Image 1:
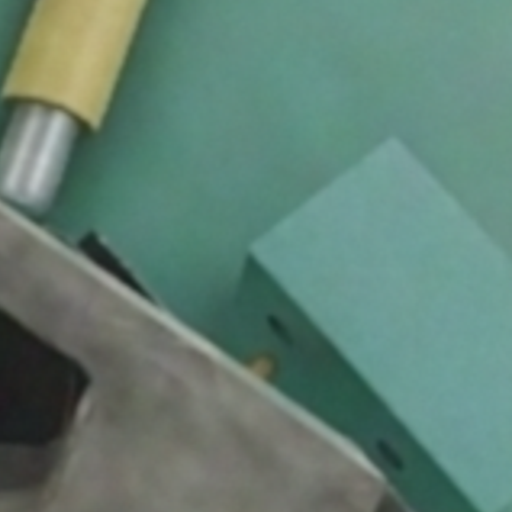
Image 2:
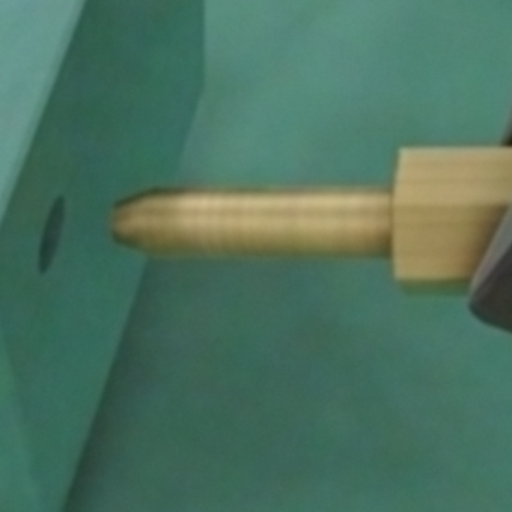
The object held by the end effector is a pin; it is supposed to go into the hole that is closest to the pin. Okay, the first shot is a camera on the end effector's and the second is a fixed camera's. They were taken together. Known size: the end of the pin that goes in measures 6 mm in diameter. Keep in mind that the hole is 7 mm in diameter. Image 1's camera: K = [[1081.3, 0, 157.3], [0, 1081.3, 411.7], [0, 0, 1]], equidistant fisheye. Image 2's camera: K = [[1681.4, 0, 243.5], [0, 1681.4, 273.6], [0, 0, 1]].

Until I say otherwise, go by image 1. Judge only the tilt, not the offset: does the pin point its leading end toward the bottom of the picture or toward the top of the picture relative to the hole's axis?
up
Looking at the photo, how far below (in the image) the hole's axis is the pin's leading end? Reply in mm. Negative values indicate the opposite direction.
2.9
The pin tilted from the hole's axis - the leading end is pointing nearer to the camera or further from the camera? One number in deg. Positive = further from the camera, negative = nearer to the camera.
15
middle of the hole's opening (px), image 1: [280, 330]
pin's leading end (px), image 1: [270, 359]
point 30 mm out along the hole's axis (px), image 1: [153, 433]
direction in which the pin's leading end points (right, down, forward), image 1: [0.64, -0.64, 0.42]
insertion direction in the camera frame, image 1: [0.77, -0.62, 0.17]
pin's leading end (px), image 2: [116, 222]
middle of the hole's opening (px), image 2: [51, 234]
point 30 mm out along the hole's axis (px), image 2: [396, 320]
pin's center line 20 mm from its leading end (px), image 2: [346, 222]
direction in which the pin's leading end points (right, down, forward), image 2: [-0.97, -0.01, 0.24]
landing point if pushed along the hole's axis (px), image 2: [62, 208]
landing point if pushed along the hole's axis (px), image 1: [290, 342]
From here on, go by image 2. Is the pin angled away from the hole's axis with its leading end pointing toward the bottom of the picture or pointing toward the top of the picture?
down
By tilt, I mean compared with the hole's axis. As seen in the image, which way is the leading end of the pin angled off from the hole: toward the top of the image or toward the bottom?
bottom
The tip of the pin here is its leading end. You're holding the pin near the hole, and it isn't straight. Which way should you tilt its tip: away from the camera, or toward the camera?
toward
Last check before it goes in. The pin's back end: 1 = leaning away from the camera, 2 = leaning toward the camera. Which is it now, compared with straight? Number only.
2
